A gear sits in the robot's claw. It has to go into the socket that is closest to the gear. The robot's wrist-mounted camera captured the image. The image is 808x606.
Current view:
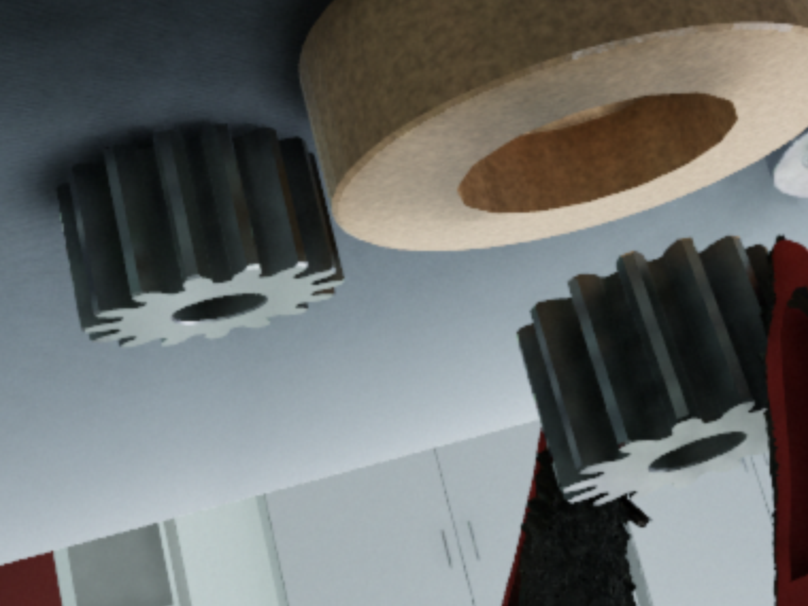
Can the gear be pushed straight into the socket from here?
No. Swing the gear's tail end 11.5° away from the camera, pivoting on its leading end. Then push it straight in.
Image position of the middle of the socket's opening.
(599, 158)
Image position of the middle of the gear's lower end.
(645, 302)
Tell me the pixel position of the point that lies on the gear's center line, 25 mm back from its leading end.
(697, 451)
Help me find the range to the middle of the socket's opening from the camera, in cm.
17.3 cm
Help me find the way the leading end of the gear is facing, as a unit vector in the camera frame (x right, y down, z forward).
[-0.31, -0.86, 0.41]
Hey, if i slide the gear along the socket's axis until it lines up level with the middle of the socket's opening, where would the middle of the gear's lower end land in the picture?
(601, 158)
